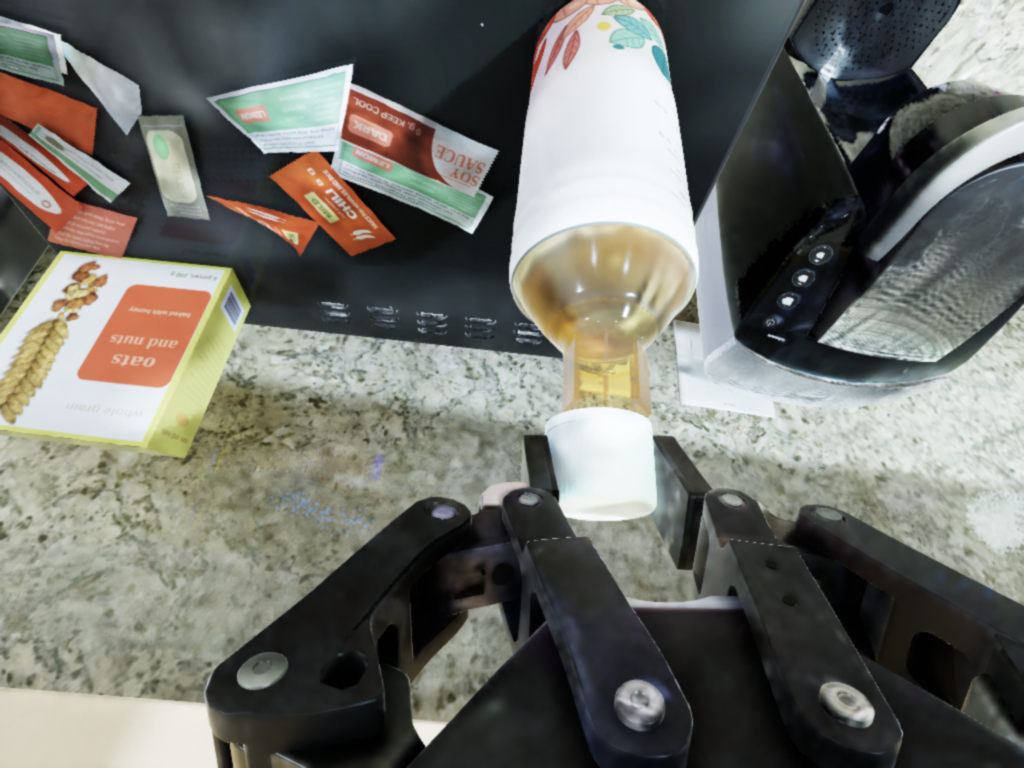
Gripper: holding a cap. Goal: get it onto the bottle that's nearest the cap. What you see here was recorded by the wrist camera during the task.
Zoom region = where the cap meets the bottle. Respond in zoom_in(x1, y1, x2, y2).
zoom_in(470, 390, 680, 600)
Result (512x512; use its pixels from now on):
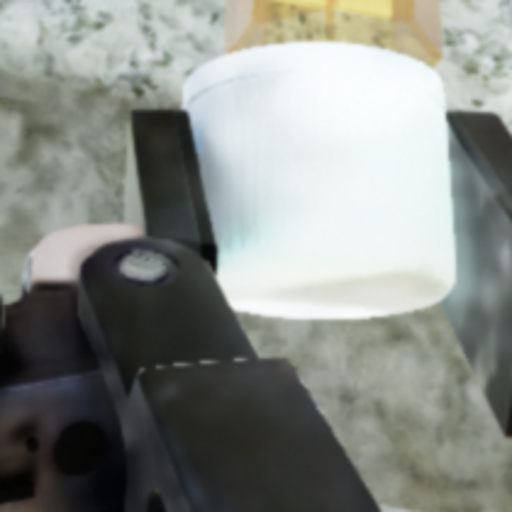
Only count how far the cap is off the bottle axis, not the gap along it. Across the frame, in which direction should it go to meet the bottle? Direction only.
right
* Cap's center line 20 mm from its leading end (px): [312, 251]
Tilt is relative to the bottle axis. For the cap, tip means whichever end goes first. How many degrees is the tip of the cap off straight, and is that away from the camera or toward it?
5°, toward the camera
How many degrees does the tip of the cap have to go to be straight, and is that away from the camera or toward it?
5°, away from the camera
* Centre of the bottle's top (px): [331, 59]
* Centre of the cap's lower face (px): [310, 91]
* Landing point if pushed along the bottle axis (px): [310, 59]
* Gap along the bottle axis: 4.6 mm
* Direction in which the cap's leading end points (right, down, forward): [0.06, -0.89, 0.45]
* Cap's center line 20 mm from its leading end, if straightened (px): [313, 246]
